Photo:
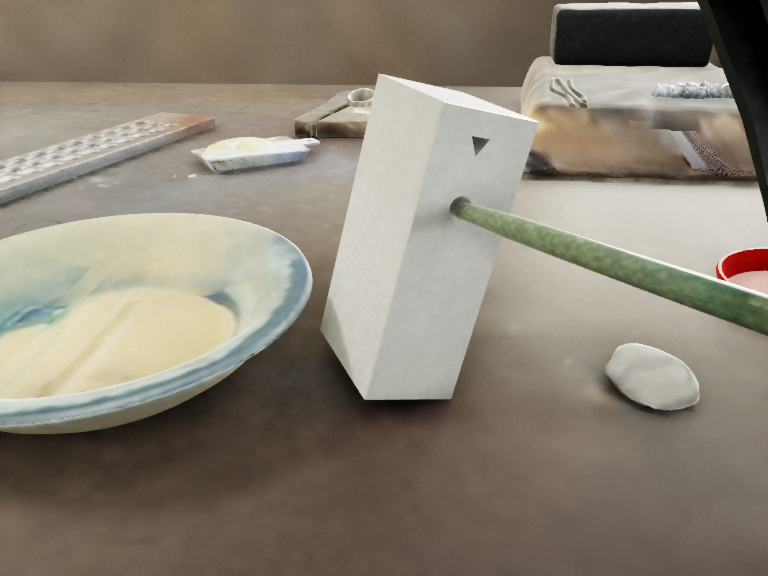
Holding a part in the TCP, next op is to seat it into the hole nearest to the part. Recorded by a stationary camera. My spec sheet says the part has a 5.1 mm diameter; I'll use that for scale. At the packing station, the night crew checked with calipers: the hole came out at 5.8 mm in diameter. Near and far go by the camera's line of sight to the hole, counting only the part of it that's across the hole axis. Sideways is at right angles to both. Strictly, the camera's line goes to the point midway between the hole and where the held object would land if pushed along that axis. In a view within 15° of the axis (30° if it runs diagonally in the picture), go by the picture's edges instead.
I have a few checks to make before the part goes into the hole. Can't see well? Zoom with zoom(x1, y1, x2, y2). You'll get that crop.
zoom(430, 190, 530, 290)
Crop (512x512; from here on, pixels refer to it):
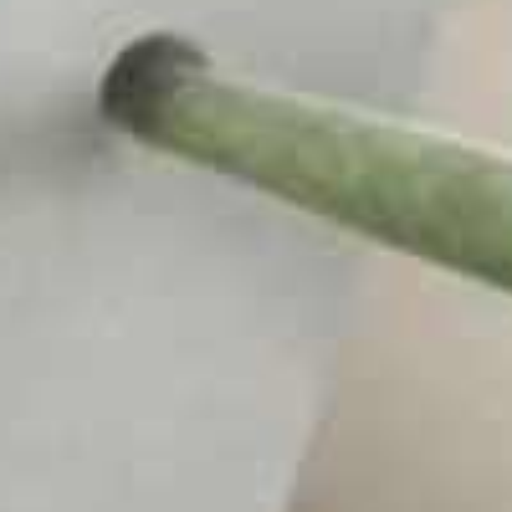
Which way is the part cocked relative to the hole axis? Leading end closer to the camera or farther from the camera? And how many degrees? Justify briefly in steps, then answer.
Leading end at (154, 101)
20 mm back along its center line: (389, 181)
If it were straight, that would be at (378, 256)
The difference has a component of 30.2 px closer to the camera
At about 18.99 px/mm, that's 30.2 / 18.99 = 1.6 mm
Its back end leans asin(1.6 / 20) = 5° that way, so its leading end points farther from the camera
Answer: 5° farther
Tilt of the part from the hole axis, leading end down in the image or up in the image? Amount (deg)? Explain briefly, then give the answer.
Leading end at (154, 101)
20 mm back along its center line: (389, 181)
If it were straight, that would be at (378, 256)
The difference has a component of 67.9 px up in the image
At about 24.5 px/mm, that's 67.9 / 24.5 = 2.8 mm
Its back end leans asin(2.8 / 20) = 8° that way, so its leading end points down in the image
Answer: 8° down
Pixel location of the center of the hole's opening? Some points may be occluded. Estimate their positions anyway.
(156, 92)
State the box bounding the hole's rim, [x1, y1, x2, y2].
[100, 32, 212, 152]
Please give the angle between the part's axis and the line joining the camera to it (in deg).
31
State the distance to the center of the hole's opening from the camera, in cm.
16.4 cm
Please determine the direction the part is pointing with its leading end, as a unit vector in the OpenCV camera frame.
[-0.39, -0.27, 0.88]
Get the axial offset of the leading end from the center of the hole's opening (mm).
0.3
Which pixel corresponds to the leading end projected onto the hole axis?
(159, 94)
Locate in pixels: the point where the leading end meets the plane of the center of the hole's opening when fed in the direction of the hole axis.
(151, 99)
